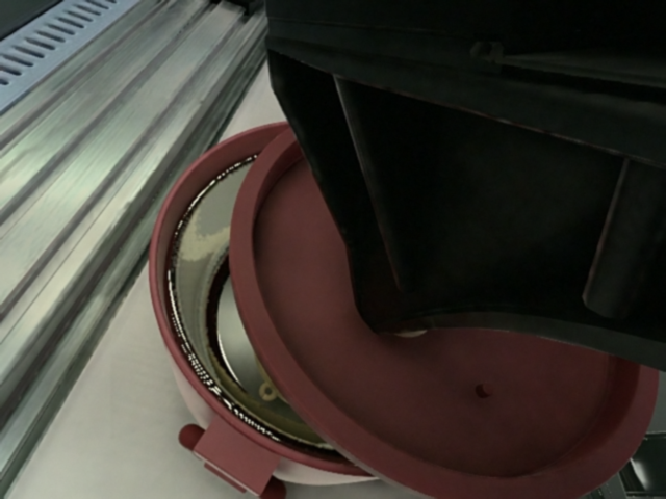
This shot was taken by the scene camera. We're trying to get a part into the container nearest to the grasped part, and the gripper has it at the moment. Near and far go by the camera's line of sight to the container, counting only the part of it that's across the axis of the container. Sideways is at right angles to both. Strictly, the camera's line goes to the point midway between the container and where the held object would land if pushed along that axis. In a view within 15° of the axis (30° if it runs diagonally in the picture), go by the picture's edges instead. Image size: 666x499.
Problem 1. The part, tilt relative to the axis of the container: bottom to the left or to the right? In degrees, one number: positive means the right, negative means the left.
+1
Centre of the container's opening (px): (362, 249)
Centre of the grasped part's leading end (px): (434, 267)
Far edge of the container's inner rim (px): (439, 162)
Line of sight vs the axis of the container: 38°
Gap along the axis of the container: 3.8 mm
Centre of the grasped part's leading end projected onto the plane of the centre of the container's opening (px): (430, 272)
